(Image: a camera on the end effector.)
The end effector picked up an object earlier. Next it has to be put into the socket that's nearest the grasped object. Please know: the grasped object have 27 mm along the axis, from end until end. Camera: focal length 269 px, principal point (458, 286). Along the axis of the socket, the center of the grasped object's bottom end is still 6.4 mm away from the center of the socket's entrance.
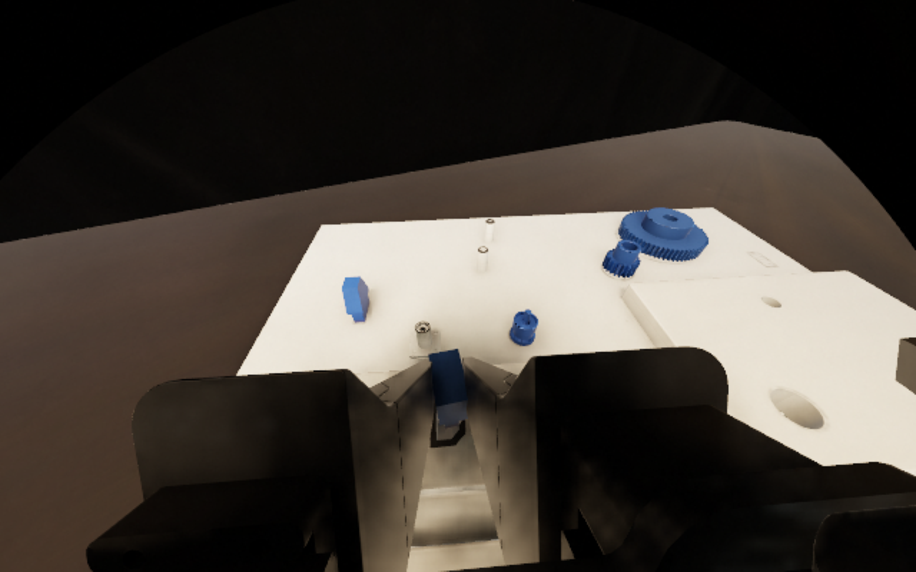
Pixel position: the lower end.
(450, 406)
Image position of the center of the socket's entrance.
(447, 416)
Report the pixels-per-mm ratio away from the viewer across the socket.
2.3
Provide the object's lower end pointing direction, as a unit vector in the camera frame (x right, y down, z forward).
[0.02, 0.73, 0.68]
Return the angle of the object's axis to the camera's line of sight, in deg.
23
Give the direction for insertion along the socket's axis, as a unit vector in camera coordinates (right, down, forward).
[0.01, 0.72, 0.69]
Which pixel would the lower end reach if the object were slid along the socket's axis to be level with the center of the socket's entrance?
(451, 412)
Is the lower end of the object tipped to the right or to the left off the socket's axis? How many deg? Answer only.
0°
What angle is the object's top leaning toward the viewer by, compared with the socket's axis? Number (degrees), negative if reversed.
-1
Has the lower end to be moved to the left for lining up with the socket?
Yes
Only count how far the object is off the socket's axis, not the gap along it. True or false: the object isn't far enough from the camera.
False
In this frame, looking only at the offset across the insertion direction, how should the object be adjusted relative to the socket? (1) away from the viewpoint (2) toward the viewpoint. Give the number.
2
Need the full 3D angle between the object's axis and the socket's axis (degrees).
1
